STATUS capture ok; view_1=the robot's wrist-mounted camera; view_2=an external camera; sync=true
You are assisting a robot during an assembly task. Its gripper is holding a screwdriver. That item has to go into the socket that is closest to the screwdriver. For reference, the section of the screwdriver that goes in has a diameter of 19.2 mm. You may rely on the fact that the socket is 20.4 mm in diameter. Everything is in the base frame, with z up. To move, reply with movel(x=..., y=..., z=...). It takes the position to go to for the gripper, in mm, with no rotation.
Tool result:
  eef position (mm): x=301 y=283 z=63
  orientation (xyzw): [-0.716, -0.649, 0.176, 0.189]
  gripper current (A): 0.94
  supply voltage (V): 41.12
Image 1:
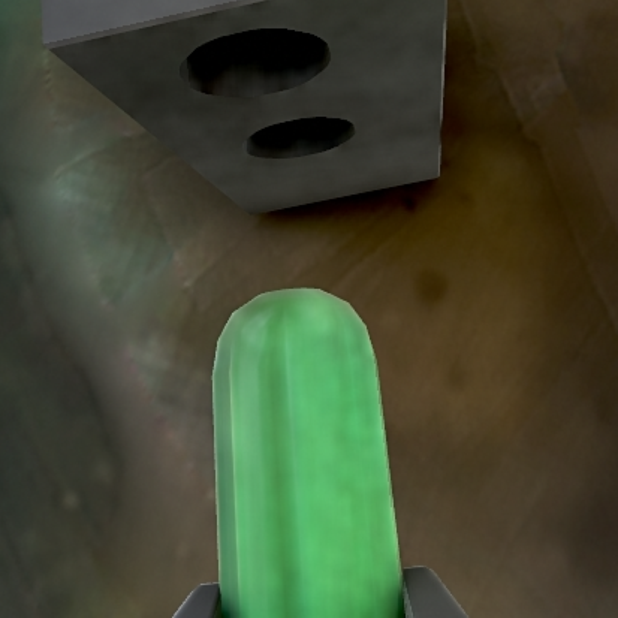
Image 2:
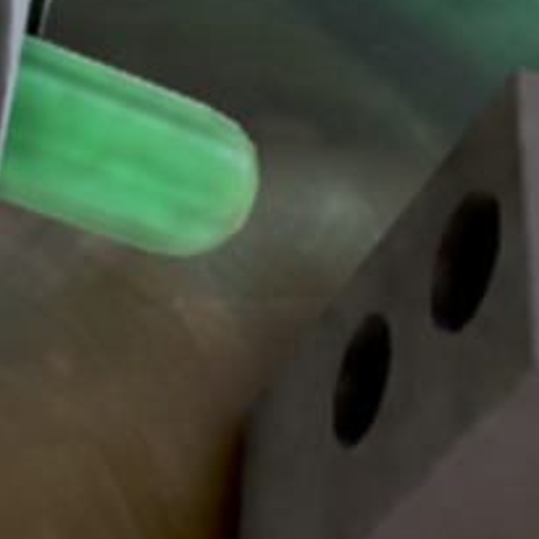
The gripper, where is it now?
x=301 y=283 z=63
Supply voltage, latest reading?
41.12 V
